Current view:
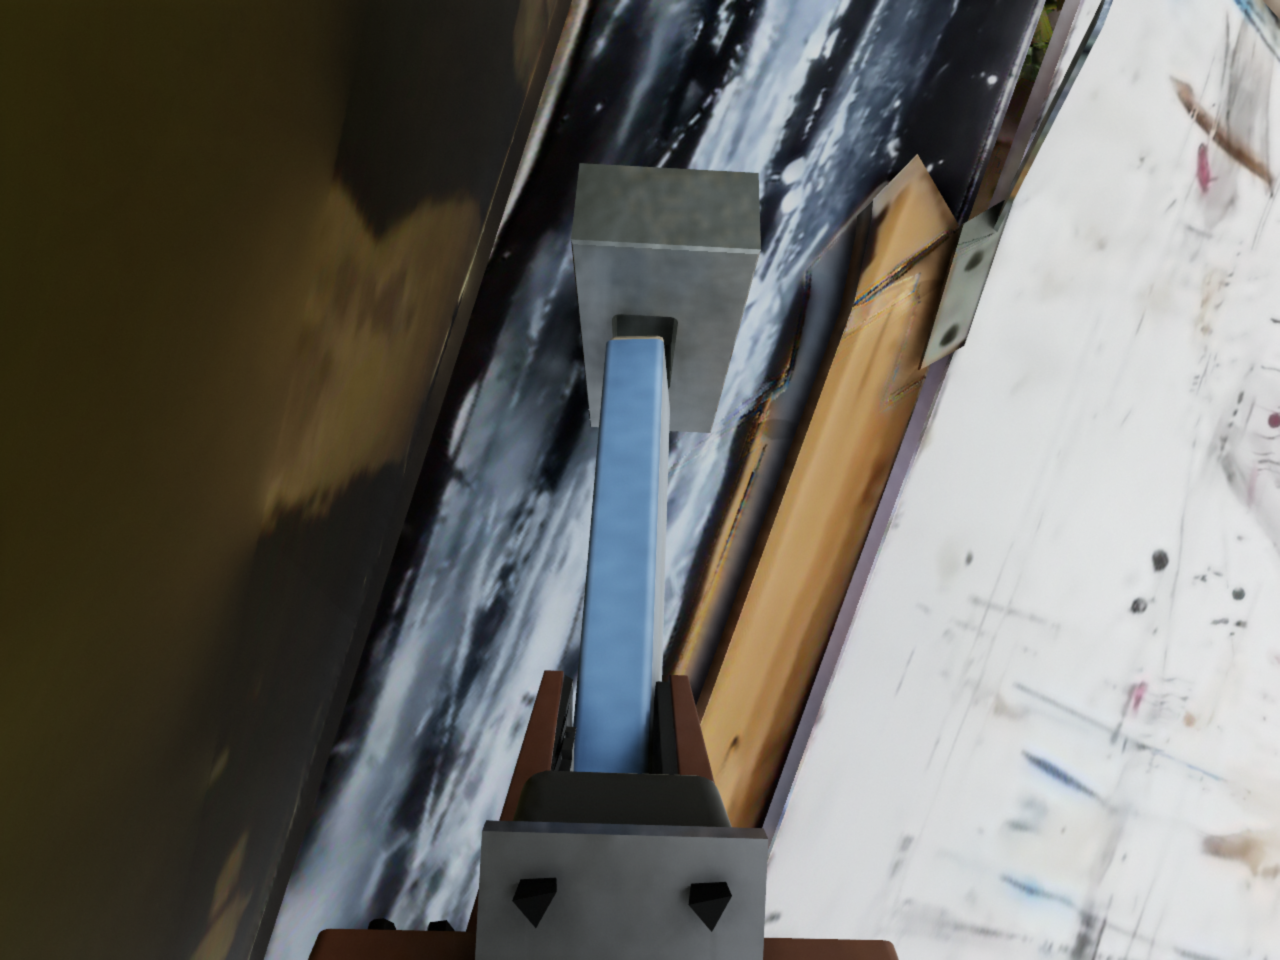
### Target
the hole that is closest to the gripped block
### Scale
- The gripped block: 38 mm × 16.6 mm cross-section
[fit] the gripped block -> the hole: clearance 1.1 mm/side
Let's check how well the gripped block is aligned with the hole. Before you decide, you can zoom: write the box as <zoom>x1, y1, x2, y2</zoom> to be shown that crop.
<zoom>330, 270, 950, 890</zoom>
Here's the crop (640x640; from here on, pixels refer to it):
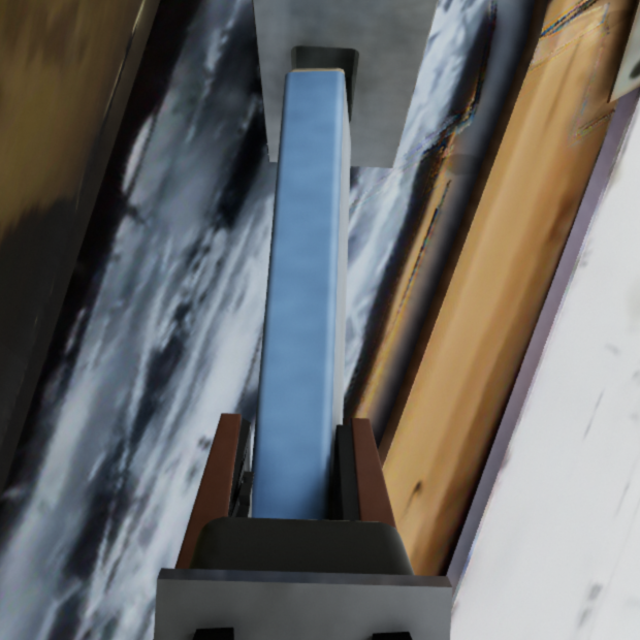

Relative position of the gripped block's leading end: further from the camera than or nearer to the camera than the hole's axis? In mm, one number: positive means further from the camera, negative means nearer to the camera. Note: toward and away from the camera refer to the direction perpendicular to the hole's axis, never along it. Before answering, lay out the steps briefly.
Leading end at [320, 98], hole at [323, 88]
Gap along the axis ≈ 2.5 mm
Pushed straight in, it lands at [321, 92]
Its miss has a component of 3.8 px further from the camera
Scale that way ≈ 1.85 px/mm
Offset = 3.8 / 1.85 = 2.1 mm
=> 2.1

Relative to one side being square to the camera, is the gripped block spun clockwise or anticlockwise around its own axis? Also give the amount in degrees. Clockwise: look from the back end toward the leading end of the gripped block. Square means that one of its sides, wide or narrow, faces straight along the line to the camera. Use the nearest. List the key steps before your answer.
Across its leading end, its midline runs from [295, 99] to [346, 98]
Square to the camera, that would run from [295, 97] to [346, 100]
So it's rolled about 7° anticlockwise
=> 7 deg anticlockwise

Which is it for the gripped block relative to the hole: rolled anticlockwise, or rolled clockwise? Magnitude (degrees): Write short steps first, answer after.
Across its leading end, its midline runs from [295, 99] to [346, 98]
Matched to the hole, that would run from [295, 97] to [346, 100]
So it's rolled about 7° anticlockwise
=> 7 deg anticlockwise

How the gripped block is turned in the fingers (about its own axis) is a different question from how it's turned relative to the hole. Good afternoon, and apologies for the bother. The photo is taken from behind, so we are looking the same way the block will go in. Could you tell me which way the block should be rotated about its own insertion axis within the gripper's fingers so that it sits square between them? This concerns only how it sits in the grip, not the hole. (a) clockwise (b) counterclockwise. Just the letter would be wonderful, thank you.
a

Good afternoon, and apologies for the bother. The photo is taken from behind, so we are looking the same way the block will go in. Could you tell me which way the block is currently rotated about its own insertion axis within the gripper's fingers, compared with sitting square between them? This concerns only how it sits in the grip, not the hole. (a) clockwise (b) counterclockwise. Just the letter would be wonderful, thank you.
b

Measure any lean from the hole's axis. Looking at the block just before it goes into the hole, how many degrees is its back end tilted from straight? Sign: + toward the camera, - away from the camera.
+4°

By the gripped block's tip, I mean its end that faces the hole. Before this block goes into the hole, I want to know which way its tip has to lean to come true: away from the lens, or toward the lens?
Toward the lens

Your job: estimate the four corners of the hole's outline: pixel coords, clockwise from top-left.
[290, 45], [359, 48], [350, 124], [293, 121]

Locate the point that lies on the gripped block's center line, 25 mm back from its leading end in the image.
[316, 170]

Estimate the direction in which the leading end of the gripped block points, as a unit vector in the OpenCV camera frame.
[0.05, -0.89, 0.45]
